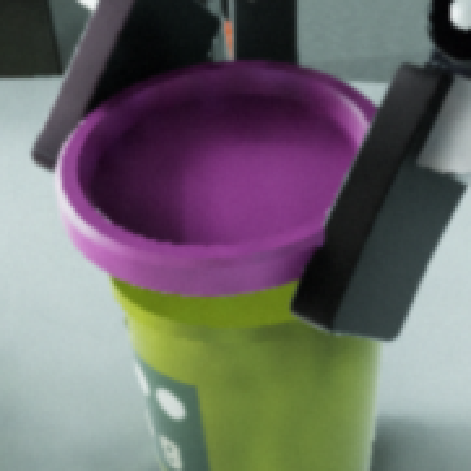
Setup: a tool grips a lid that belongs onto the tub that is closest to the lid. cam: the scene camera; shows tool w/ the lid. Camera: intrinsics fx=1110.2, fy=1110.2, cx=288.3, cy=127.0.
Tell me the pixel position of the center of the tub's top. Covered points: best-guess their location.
x=252, y=239
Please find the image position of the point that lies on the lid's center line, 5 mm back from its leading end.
x=224, y=154
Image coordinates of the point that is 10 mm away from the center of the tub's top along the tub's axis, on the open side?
x=246, y=185
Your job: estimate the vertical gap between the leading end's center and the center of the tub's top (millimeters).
13.9
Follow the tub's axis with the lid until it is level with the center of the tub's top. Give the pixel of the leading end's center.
x=236, y=259
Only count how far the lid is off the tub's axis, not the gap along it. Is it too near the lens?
Yes
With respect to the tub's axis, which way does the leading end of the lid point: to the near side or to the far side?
Far side
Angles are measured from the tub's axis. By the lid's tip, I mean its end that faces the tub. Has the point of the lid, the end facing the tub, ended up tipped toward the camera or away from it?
Away from it
